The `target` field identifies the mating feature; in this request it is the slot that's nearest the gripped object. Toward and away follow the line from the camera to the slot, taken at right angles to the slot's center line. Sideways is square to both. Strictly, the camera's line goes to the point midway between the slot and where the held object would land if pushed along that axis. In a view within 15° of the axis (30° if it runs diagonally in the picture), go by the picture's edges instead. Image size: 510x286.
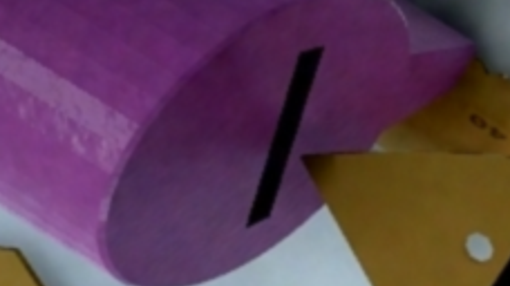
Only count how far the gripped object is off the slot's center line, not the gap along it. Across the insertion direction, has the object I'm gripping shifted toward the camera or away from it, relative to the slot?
It has shifted away from the camera.

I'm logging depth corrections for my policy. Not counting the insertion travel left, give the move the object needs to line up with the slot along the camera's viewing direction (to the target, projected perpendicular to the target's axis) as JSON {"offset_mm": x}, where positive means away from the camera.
{"offset_mm": -3.9}

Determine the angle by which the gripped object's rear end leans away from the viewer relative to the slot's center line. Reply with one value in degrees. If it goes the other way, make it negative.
1

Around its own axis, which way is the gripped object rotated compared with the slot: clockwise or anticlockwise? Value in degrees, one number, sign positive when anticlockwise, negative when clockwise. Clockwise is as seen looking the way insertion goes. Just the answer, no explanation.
-8

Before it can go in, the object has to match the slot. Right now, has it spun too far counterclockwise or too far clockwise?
clockwise

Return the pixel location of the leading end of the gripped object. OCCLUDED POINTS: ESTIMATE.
[302, 155]

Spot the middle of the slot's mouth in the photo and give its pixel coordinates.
[283, 140]

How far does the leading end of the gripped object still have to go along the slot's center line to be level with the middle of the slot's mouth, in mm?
1.7 mm

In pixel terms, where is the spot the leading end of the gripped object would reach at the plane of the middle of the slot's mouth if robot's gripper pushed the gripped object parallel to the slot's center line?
[293, 149]

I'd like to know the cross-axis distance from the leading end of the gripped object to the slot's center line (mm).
3.9 mm
